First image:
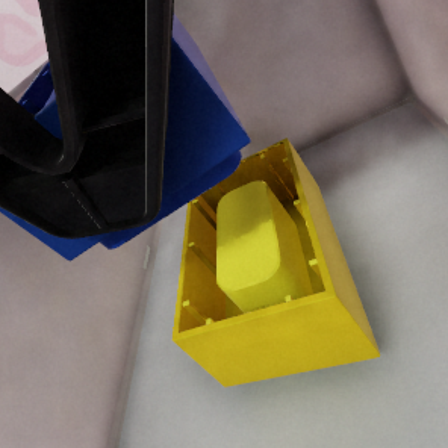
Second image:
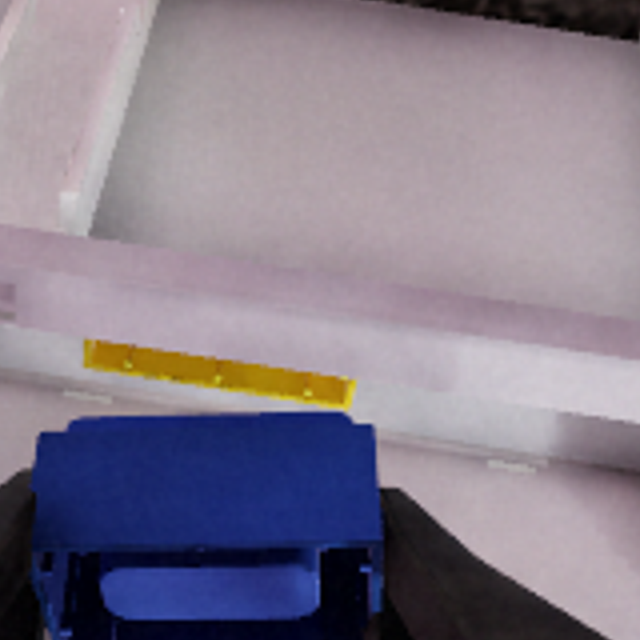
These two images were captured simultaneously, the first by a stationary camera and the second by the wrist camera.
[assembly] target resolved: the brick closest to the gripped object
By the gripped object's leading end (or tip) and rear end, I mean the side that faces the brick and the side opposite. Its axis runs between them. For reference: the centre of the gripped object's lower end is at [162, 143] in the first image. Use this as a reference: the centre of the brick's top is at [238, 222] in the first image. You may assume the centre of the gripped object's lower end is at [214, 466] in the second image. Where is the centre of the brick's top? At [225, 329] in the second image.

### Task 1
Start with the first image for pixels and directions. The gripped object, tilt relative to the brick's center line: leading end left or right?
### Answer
right
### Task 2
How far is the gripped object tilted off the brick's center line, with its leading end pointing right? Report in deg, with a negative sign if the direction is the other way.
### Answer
+3
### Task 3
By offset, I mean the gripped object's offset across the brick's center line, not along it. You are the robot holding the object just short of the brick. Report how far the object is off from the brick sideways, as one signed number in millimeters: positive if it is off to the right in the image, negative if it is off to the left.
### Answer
-2 mm
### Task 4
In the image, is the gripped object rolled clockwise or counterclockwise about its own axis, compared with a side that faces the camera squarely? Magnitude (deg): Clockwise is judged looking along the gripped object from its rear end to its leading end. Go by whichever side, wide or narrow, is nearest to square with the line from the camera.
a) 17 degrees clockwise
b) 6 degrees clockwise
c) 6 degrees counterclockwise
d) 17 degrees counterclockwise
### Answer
a
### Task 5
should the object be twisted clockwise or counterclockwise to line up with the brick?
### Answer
clockwise
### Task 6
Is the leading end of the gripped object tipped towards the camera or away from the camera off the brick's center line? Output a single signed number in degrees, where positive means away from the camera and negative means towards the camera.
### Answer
+4
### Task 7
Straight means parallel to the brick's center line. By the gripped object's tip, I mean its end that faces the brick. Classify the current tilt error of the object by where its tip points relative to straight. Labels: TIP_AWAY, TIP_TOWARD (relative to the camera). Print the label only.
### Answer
TIP_AWAY
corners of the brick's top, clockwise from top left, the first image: [188, 184], [287, 136], [337, 296], [170, 342]
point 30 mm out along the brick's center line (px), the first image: [160, 125]
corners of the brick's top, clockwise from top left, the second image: [86, 237], [386, 285], [350, 412], [80, 369]
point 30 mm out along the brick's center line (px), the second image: [202, 474]
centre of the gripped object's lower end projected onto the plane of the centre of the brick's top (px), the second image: [233, 336]
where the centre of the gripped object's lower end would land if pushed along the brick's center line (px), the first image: [233, 229]
